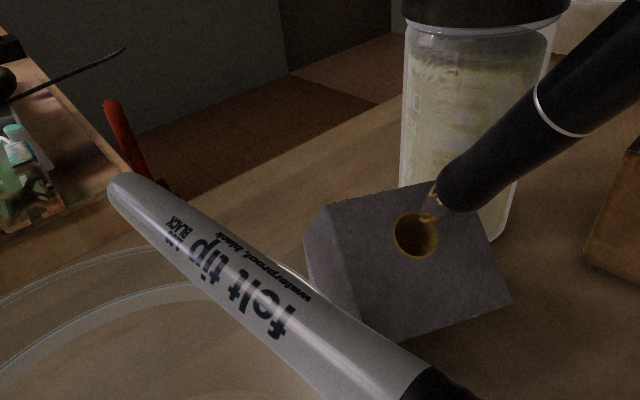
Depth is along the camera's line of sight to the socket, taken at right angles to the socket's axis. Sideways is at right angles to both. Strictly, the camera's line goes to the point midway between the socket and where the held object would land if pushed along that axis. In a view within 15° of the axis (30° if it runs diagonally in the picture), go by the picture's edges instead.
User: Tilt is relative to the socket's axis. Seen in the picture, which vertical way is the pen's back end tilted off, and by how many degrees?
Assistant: Up, 3.5°
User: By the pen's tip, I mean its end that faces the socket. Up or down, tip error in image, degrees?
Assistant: Down 3.5°
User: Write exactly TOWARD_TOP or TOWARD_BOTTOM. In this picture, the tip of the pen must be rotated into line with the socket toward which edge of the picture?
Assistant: TOWARD_TOP
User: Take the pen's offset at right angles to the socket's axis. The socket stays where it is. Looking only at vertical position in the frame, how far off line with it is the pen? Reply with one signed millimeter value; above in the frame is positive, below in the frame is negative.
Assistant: +2.8 mm
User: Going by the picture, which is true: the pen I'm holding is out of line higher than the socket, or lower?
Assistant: higher
